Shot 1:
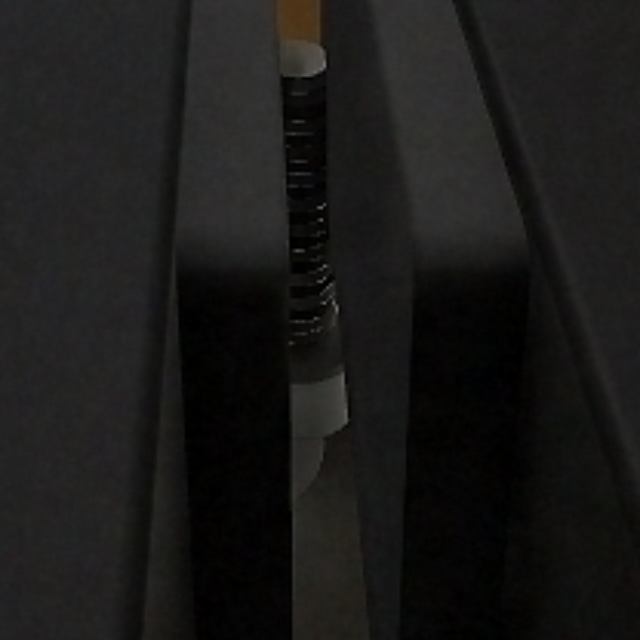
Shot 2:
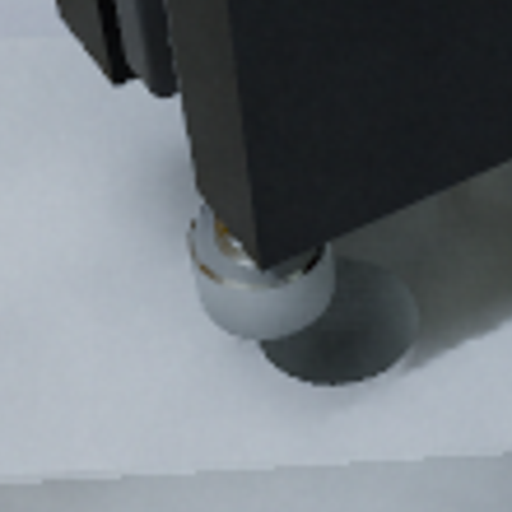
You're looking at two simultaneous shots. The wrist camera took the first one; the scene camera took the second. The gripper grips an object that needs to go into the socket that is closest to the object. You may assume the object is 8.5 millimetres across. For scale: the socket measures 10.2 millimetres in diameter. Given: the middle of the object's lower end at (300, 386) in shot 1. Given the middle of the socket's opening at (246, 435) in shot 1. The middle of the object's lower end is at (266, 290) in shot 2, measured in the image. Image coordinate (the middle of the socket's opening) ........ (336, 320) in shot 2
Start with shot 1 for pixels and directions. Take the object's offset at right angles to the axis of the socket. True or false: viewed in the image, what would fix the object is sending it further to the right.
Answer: False
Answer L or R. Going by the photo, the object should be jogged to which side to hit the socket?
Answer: L
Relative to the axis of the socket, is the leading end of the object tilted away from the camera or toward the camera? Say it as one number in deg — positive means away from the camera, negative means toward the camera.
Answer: 0
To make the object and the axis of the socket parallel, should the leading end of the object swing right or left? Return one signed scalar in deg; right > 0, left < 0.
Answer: -1
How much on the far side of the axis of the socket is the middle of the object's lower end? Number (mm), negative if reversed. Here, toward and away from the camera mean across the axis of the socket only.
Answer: 2.9
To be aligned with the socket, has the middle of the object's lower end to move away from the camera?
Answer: no
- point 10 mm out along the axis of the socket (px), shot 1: (245, 319)
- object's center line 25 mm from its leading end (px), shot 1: (297, 73)
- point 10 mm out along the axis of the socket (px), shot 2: (324, 210)
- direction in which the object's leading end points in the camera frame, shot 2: [0.03, 0.55, 0.83]
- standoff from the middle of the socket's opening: 1.2 mm
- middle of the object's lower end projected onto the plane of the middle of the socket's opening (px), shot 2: (268, 302)
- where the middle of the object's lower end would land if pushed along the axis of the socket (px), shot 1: (299, 399)
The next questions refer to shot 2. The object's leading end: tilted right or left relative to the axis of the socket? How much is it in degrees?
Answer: 0 deg
